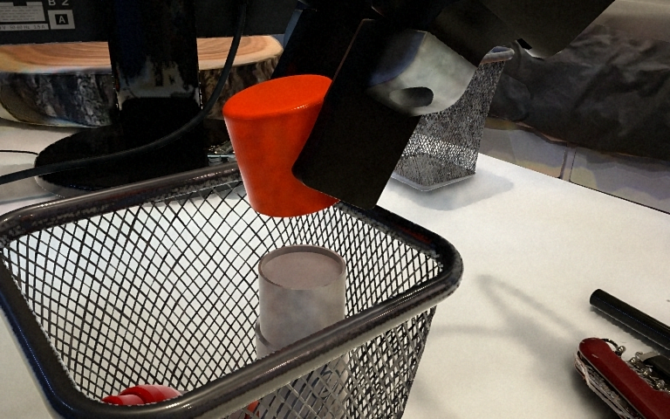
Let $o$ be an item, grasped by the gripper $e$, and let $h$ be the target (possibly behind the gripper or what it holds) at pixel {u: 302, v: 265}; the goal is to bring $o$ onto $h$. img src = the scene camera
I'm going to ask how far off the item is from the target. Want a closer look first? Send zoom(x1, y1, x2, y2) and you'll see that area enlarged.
zoom(80, 30, 420, 370)
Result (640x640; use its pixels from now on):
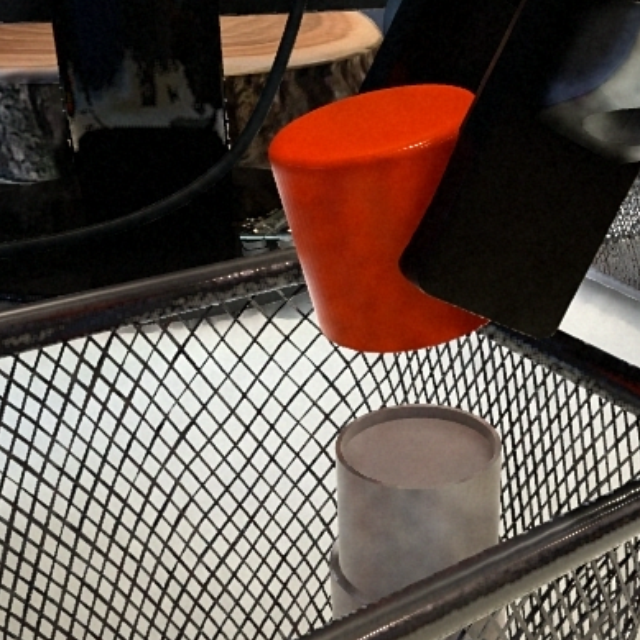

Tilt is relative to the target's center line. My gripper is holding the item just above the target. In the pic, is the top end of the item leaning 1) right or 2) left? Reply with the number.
2

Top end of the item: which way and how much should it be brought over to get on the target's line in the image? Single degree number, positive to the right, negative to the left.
13°

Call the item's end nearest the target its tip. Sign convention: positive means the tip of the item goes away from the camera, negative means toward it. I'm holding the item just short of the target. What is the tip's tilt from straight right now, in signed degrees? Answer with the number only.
5

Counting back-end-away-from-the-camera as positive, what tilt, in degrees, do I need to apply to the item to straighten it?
5 degrees

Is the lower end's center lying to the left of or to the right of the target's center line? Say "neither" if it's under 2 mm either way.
neither

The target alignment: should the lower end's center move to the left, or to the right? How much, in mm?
0 mm

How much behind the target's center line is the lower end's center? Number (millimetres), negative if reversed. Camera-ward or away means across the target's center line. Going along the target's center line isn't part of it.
1

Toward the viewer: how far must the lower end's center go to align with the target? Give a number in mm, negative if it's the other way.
1
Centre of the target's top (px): (418, 443)
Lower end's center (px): (418, 299)
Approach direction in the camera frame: [-0.03, 0.91, 0.42]
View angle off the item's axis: 63°
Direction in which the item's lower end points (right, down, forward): [0.19, 0.85, 0.50]
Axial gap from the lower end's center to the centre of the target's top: 22 mm
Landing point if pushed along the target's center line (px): (418, 441)
